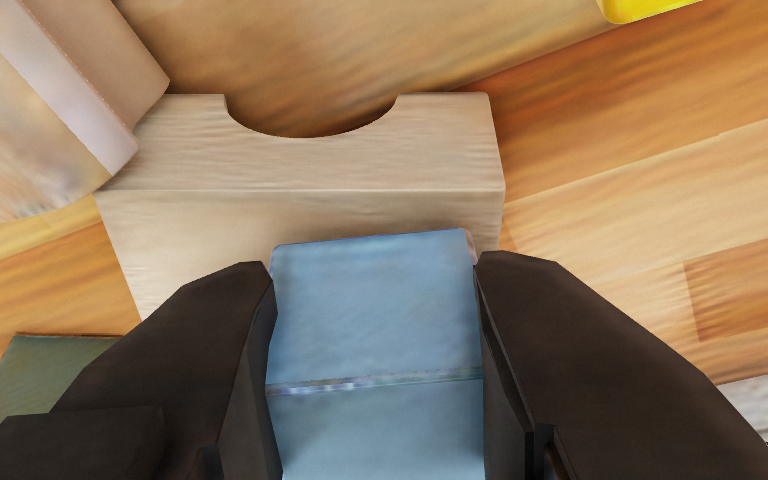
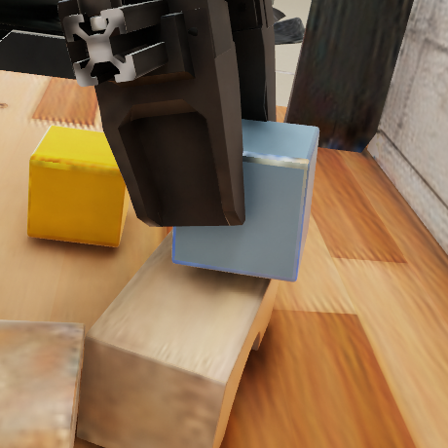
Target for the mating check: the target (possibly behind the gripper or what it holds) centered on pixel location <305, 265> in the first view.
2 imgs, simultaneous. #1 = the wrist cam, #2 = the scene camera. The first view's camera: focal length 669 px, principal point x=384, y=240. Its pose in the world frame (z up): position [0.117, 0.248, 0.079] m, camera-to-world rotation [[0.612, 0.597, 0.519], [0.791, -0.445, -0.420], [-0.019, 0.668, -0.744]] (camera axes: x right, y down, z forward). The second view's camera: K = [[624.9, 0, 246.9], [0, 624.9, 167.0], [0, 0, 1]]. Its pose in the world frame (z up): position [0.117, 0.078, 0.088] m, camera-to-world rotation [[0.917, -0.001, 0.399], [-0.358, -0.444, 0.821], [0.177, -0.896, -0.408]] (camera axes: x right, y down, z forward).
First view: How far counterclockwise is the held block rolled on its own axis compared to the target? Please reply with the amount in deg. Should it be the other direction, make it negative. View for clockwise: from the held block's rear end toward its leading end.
4
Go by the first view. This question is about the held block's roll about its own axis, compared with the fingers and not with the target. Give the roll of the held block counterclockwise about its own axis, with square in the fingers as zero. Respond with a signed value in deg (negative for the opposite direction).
1
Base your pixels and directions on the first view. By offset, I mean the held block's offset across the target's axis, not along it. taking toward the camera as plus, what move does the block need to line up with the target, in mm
+4.5 mm
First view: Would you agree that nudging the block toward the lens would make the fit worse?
No
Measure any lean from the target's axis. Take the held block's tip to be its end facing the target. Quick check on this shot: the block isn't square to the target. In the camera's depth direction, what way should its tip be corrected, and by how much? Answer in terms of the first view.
Toward the camera, 7°
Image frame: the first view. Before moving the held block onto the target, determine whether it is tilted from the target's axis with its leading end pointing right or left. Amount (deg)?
2° left
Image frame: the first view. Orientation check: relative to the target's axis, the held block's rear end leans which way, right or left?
Right
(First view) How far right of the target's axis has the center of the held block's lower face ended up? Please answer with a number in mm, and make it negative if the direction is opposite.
12.4
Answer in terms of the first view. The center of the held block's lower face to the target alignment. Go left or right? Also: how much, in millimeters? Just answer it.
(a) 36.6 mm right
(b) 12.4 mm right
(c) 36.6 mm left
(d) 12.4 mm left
d
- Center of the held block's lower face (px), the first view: x=379, y=308
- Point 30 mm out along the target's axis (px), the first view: x=280, y=430
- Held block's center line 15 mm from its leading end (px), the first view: x=382, y=377
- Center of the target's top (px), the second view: x=204, y=277
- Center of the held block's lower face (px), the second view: x=244, y=247
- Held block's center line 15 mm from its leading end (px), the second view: x=248, y=191
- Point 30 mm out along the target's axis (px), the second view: x=225, y=163
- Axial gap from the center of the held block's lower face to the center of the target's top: 3.9 mm
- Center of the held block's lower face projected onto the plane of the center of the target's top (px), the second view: x=241, y=260
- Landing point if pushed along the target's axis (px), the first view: x=380, y=290
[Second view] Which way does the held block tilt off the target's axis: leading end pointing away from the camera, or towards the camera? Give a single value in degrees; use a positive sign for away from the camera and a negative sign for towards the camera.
-4
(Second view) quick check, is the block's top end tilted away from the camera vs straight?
yes
